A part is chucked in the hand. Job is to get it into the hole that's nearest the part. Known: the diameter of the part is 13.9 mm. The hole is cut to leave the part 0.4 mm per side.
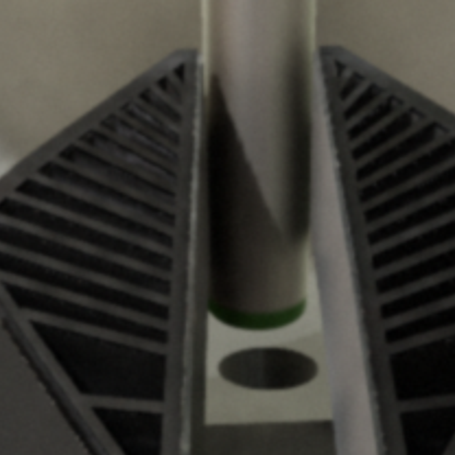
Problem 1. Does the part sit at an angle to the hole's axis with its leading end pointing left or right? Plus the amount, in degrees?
0 degrees

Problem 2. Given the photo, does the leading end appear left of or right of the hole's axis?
Left

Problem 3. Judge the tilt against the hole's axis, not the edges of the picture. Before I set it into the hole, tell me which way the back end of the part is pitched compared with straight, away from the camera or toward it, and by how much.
Toward the camera by 7°

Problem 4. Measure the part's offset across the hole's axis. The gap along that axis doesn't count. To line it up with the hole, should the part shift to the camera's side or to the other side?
the other side

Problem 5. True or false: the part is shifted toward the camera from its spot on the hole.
True

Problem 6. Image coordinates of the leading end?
(256, 315)

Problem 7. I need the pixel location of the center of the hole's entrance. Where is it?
(267, 367)

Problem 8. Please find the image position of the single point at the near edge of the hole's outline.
(268, 390)

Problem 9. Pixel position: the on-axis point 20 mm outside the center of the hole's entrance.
(268, 237)

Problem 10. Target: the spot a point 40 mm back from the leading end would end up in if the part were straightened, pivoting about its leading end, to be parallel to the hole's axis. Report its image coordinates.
(257, 27)

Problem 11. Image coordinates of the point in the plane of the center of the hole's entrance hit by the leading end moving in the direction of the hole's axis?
(256, 381)
